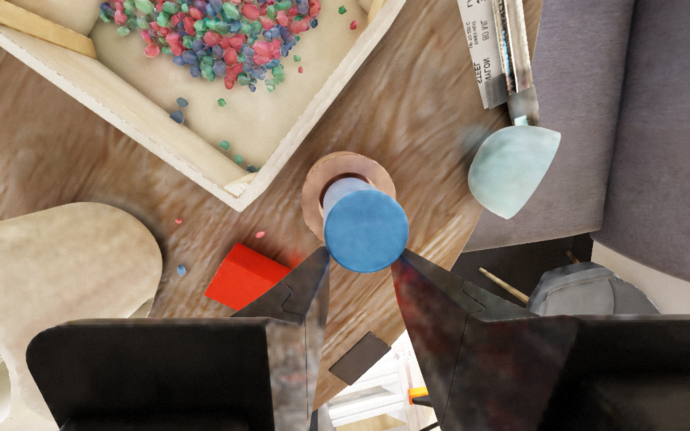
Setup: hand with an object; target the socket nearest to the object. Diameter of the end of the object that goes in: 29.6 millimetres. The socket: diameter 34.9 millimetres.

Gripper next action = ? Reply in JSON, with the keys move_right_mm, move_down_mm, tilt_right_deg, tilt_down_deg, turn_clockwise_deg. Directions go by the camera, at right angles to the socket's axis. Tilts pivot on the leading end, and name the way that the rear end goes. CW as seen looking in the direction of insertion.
{"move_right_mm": 0.2, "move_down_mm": 0.4, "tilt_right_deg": 0, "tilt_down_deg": 3, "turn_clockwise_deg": 0}
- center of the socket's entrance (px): (349, 203)
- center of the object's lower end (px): (349, 204)
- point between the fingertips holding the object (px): (356, 259)
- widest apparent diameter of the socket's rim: 61 px
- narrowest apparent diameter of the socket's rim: 59 px
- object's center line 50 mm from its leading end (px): (363, 225)
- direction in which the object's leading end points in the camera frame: [-0.08, -0.20, 0.98]
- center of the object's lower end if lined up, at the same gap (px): (350, 204)
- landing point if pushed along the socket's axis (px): (349, 202)
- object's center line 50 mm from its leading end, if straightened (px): (364, 233)
